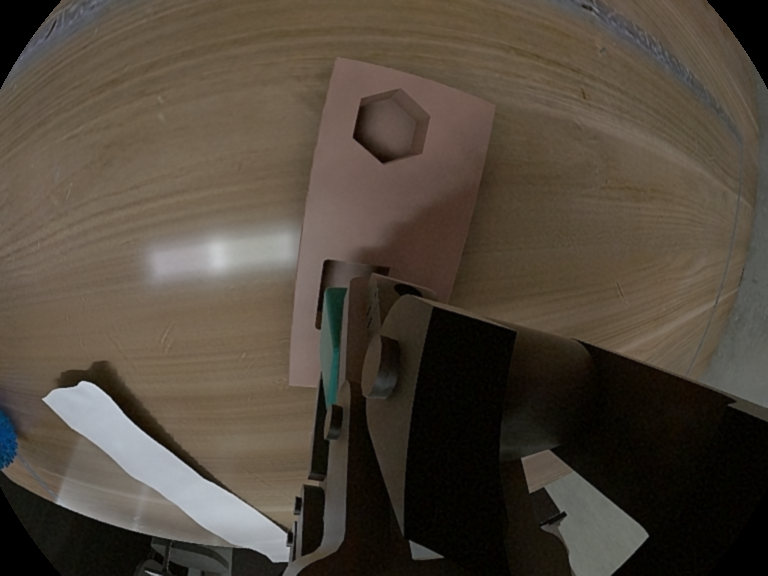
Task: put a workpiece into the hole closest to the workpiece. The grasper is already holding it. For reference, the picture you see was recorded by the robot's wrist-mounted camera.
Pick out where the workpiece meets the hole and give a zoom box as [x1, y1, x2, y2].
[290, 210, 470, 390]
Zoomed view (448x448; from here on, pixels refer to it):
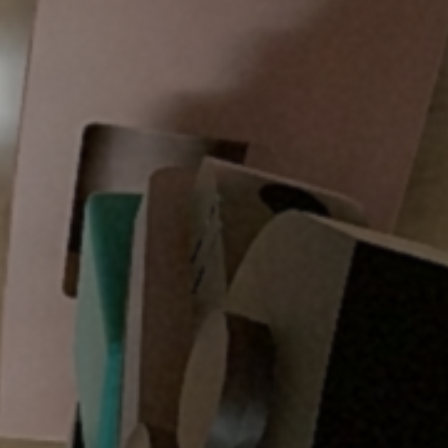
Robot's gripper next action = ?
Swing the workpiece's tail end 12 degrees toward the viewer, pivoting on its leading end. Turn it 3 degrees clockwise, as seen from its tail end. Then guide it straight in.
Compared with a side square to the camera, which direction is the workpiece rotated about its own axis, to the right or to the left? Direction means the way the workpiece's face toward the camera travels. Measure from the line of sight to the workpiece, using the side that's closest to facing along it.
Right
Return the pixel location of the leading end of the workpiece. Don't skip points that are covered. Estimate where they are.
(183, 277)
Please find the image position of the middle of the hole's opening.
(167, 223)
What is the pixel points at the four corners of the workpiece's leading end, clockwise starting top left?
(86, 186), (307, 194), (261, 348), (71, 351)
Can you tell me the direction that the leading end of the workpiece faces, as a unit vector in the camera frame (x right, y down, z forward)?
[-0.24, -0.55, 0.80]
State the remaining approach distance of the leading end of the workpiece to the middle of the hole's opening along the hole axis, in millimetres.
16.1 mm
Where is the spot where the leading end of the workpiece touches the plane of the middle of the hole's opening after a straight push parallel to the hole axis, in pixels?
(167, 224)
